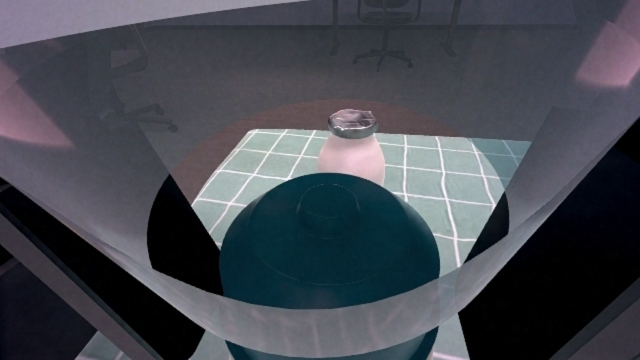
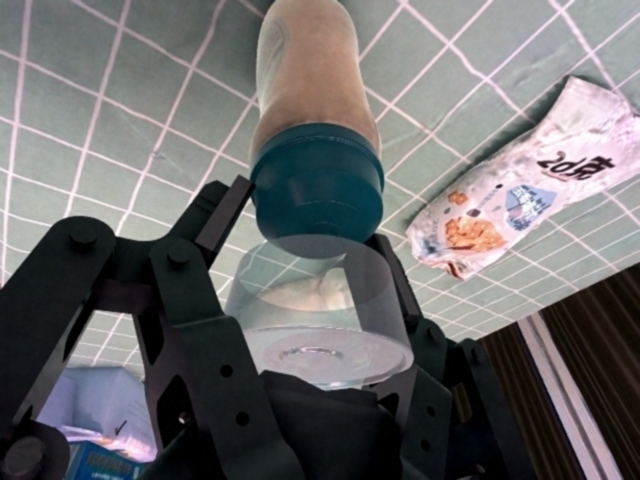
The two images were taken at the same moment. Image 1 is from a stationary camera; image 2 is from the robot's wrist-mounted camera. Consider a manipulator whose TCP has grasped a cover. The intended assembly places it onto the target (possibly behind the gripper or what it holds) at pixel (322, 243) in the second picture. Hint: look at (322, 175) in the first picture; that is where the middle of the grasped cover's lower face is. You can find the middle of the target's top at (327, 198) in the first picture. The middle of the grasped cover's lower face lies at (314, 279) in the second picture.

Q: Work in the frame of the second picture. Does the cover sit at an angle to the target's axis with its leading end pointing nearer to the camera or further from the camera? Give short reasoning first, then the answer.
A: If it were straight, the cover would be seen about 57° from end-on
It's seen about 61° from end-on
Its back end leans 61 - 57 = 4° further from the camera, so its leading end points nearer to the camera
Answer: Nearer
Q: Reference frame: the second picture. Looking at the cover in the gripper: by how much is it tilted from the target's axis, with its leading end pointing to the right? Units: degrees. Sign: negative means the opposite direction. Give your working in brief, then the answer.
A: Leading end at (314, 279)
20 mm back along its center line: (312, 341)
If it were straight, that would be at (318, 339)
The difference has a component of 6.4 px to the left
At about 3.57 px/mm, that's 6.4 / 3.57 = 1.8 mm
Its back end leans asin(1.8 / 20) = 5° that way, so its leading end points to the right
Answer: +5
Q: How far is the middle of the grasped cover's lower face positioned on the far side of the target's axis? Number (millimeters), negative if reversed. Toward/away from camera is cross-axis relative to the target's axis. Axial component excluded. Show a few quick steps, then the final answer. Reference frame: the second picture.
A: The second picture: leading end at (314, 279), target at (322, 243)
The first picture: leading end at (322, 175), target at (327, 198)
Let g be the gap along the axis, d the offset away from the second picture's camera, and s the offset to the right in the second picture
s ≈ -3.4 mm
In the second picture it looks 10.9 mm out along the axis: 0.79 g + 0.62 d + 0.01 s = 10.9
In the first picture it looks 3.4 mm out along the axis: 0.77 g - 0.58 d + 0.27 s = 3.4
Solving: g = 9.6 mm, d = 5.4 mm
Answer: +5.4
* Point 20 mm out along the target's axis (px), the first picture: (326, 89)
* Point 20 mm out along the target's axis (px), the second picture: (327, 298)
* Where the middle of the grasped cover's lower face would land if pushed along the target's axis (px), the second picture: (312, 254)
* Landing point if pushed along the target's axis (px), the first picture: (323, 223)
